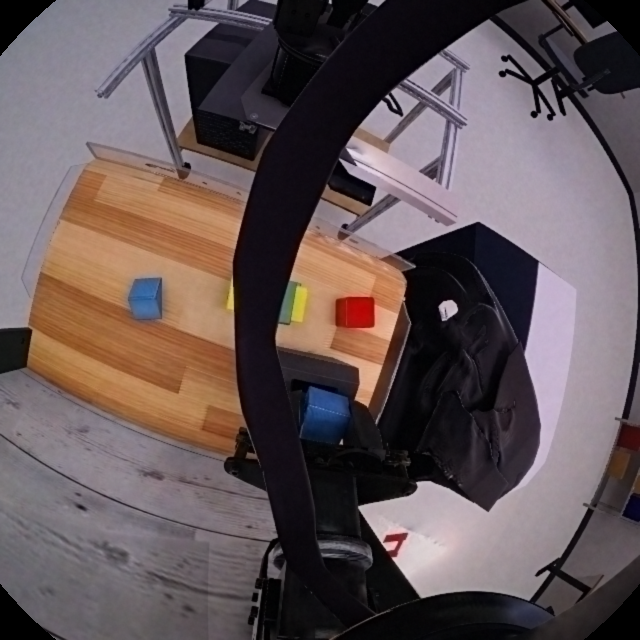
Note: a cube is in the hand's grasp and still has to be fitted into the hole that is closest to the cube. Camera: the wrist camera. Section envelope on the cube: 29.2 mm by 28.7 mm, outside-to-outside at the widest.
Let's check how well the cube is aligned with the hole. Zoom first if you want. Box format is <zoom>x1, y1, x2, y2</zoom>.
<zoom>260, 340, 410, 490</zoom>
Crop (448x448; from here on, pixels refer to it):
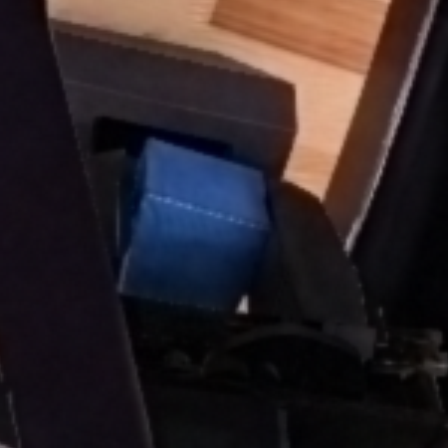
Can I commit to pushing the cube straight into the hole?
No. Tilt the cube's rear end 4.5° to the left and 9.3° away from the viewer, pivoting on its leading end. Roll it 7.5° anticlockwise, as seen from its rear end. Shift the cube 9 mm to the left and 2 mm away from the viewer. Then guide it straight in.
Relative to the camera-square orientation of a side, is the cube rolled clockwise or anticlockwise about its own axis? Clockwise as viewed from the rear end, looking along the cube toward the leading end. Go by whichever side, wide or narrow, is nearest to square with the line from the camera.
clockwise
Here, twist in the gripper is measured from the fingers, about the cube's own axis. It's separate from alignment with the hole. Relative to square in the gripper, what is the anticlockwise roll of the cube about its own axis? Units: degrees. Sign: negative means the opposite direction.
-8.5
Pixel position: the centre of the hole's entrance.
[151, 185]
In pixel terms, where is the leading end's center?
[185, 203]
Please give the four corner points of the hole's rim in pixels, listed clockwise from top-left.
[95, 113], [234, 144], [204, 250], [75, 221]
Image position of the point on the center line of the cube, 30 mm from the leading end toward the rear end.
[188, 265]
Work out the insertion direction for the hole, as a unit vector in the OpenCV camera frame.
[0.09, -0.30, 0.95]
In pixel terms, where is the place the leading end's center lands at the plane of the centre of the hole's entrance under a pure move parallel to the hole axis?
[188, 184]
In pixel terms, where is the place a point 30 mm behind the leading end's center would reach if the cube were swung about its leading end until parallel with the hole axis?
[174, 282]
